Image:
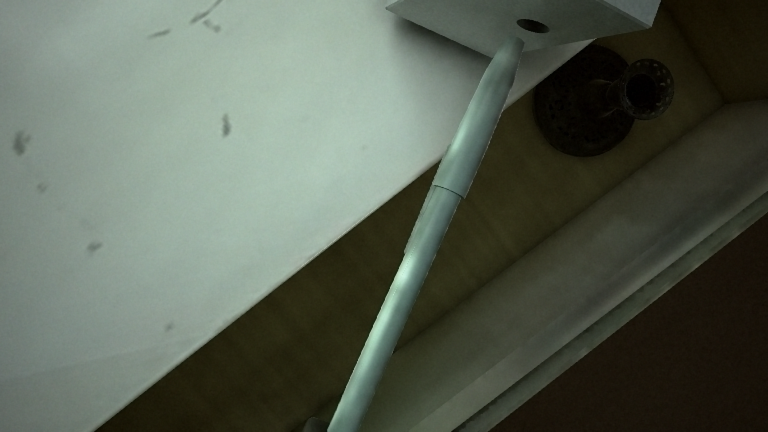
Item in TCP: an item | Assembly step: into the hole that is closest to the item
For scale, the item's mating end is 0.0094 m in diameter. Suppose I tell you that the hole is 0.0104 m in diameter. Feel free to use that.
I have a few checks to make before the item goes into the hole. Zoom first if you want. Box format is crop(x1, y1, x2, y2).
crop(440, 0, 630, 190)
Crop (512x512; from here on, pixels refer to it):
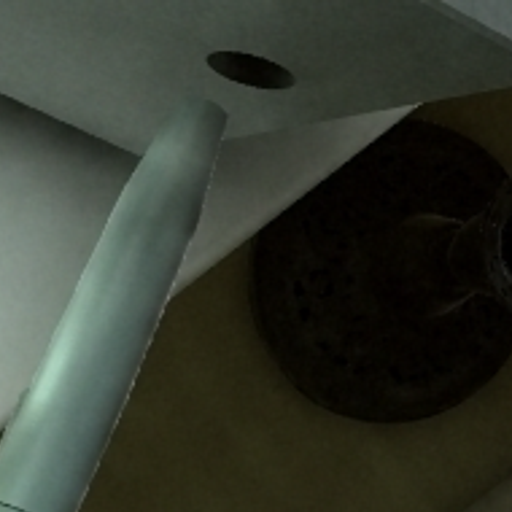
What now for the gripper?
Tilt the item's tail end 4.6° to the right and 8.9° further from the camera, pivoting on its leading end. Shift the item 3.6 mm to the right and 2.8 mm further from the camera. Then slide it straight in.
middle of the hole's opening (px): (250, 70)
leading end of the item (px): (202, 110)
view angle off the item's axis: 64.7°
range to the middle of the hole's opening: 18.5 cm
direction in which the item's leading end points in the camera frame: [0.41, -0.91, 0.08]
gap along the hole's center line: 6.6 mm
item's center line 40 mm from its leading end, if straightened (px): (86, 449)
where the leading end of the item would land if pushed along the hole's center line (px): (222, 53)
